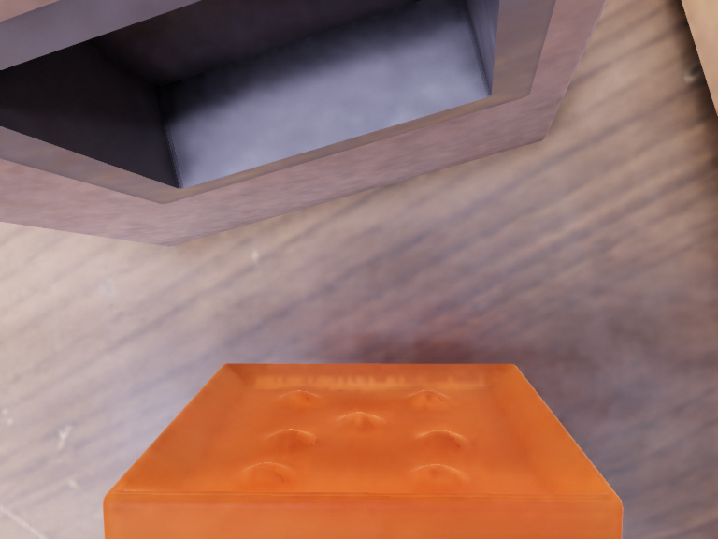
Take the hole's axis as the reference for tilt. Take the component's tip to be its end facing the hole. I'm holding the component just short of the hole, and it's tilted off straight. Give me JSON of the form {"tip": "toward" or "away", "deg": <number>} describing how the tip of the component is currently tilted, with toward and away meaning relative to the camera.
{"tip": "toward", "deg": 12}
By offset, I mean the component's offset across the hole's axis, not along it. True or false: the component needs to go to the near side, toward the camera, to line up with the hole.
True
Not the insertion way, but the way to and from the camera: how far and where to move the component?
13 mm closer to the camera
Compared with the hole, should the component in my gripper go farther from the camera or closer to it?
It should go closer to the camera.
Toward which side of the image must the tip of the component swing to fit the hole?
Left
